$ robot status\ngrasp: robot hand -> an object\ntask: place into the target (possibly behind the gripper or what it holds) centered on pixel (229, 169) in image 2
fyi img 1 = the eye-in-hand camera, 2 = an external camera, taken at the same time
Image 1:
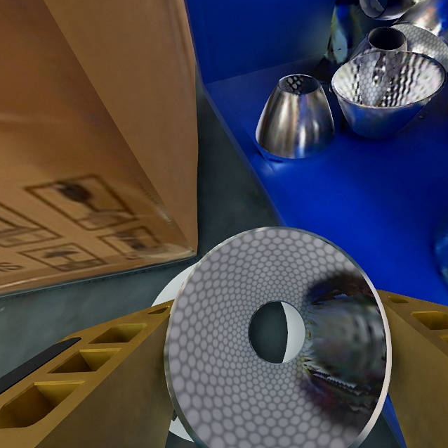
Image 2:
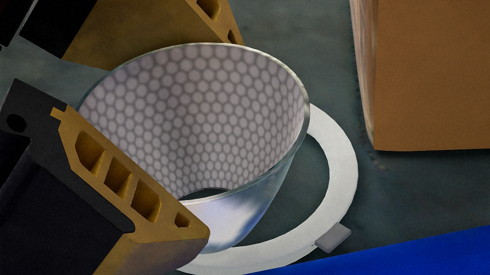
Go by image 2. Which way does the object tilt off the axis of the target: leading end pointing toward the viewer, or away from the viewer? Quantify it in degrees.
1° toward
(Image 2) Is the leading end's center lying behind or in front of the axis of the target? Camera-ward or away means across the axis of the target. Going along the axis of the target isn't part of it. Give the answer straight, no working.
in front
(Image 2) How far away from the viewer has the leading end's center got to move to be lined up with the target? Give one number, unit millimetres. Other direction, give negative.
27.8
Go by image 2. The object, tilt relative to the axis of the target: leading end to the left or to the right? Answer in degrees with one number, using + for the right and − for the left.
4
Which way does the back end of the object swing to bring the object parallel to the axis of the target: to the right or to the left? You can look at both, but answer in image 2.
right
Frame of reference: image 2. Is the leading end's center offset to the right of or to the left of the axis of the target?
left
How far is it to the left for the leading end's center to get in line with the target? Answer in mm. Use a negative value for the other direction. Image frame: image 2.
-8.4
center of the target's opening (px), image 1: (223, 330)
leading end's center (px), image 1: (277, 330)
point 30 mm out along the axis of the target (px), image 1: (209, 320)
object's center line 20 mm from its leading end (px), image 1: (277, 328)
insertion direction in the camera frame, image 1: [0.00, 0.54, 0.84]
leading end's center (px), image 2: (208, 219)
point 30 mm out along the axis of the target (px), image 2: (224, 105)
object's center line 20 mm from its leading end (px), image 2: (199, 176)
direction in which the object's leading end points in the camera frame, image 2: [0.12, 0.73, 0.67]
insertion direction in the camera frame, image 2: [0.04, 0.73, 0.69]
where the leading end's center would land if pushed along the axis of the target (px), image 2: (208, 229)
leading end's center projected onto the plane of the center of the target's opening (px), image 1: (277, 331)
